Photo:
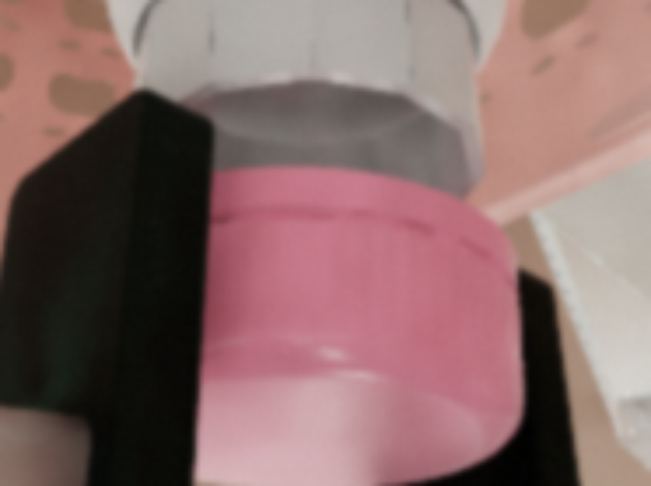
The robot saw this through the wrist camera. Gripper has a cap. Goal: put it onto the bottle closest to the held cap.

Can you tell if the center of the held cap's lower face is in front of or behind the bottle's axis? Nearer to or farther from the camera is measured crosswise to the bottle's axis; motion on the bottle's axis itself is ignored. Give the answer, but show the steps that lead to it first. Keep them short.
Leading end at (304, 272), bottle at (307, 175)
Gap along the axis ≈ 8.7 mm
Pushed straight on, it lands at (305, 193)
Its miss has a component of 17.7 px away from the viewer
Scale that way ≈ 5.13 px/mm
Offset = 17.7 / 5.13 = 3.5 mm
Final answer: Behind
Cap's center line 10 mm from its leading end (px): (301, 371)
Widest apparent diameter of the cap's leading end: 425 px
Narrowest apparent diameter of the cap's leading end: 180 px
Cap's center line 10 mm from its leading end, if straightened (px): (303, 371)
